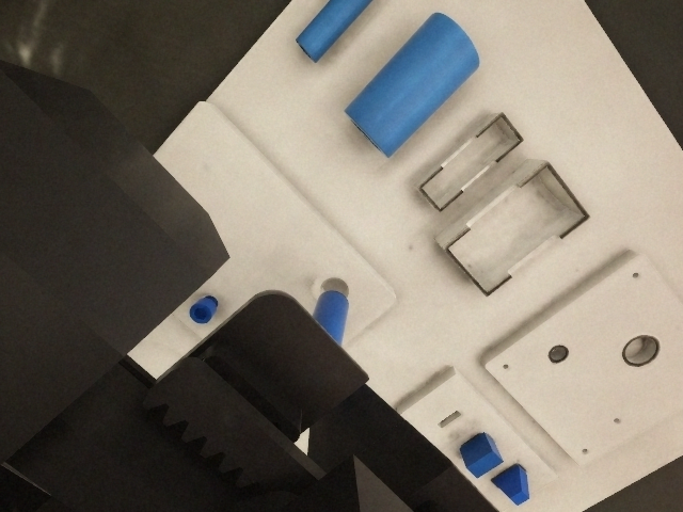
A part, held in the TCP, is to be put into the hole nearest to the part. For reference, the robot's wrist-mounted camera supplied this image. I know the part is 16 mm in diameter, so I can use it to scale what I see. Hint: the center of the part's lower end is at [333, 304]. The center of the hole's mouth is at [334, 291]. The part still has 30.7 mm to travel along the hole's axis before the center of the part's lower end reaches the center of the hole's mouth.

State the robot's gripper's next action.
Swing the part's rear end 5 deg to the right and 7 deg toward the viewer, pivoting on its leading end. Shift the part 6 mm away from the viewer. Then slide it straight in.
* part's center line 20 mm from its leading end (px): [326, 327]
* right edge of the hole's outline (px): [348, 293]
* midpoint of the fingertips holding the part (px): [318, 352]
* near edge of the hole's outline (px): [335, 277]
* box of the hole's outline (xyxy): [319, 277, 348, 304]
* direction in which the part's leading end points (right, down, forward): [0.12, -0.40, 0.91]
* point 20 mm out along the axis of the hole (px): [332, 306]
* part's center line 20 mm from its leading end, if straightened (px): [330, 323]
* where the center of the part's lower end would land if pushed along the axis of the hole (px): [335, 281]
